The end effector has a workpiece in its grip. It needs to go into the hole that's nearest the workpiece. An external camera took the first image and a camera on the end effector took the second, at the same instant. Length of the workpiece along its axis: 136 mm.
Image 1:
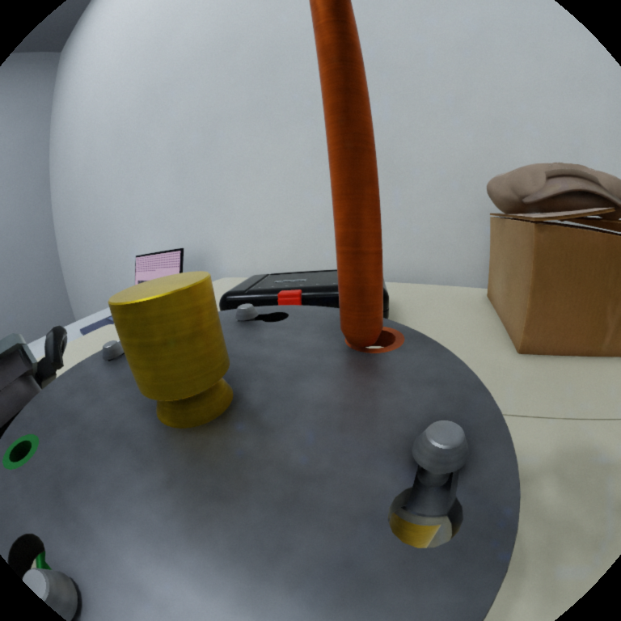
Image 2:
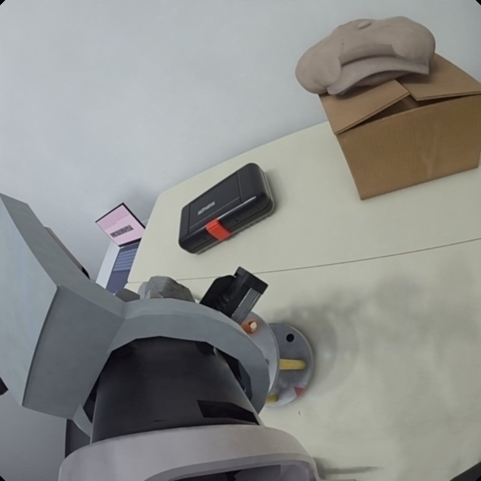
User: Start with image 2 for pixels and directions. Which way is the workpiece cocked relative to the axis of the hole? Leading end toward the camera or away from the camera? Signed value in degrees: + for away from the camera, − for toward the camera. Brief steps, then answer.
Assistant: If it were straight, the workpiece would be seen about 35° from end-on
It's seen about 35° from end-on
Its back end leans 35 - 35 = 0°
Answer: 0
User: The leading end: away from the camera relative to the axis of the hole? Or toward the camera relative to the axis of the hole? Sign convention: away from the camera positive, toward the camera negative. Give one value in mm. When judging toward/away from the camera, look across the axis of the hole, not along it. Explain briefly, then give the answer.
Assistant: Image 2: leading end at [248, 330], hole at [251, 326]
Image 1: leading end at [361, 339], hole at [374, 338]
Let g be the gap along the axis, d the offset away from image 2's camera, and s the offset downward in image 2
s ≈ 4.9 mm
In image 2 it looks 2.1 mm out along the axis: 0.57 g + 0.82 d - 0.01 s = 2.1
In image 1 it looks -0.3 mm out along the axis: 0.9 g + 0.2 d - 0.4 s = -0.3
Solving: g = 1.5 mm, d = 1.6 mm
Answer: 1.6
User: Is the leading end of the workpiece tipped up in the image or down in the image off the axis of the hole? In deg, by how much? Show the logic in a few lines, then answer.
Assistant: Leading end at [248, 330]
50 mm back along its center line: [219, 320]
If it were straight, that would be at [218, 320]
The difference has a component of 0.3 px up in the image
At about 1.04 px/mm, that's 0.3 / 1.04 = 0.3 mm
Its back end leans asin(0.3 / 50) = 0° that way
Answer: 0 deg
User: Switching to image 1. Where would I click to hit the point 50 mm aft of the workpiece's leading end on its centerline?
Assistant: [352, 155]
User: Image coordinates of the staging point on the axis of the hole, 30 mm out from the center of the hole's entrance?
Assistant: [371, 236]
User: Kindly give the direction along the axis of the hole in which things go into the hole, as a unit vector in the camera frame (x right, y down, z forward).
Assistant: [0.10, 0.94, 0.34]
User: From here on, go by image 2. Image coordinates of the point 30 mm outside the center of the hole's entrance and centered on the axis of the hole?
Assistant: [235, 321]
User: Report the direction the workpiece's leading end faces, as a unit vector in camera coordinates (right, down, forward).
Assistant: [0.57, 0.46, 0.68]
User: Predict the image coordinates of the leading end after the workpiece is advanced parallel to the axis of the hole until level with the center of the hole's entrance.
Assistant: [249, 330]
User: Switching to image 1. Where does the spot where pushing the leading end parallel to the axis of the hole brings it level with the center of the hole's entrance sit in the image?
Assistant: [361, 344]
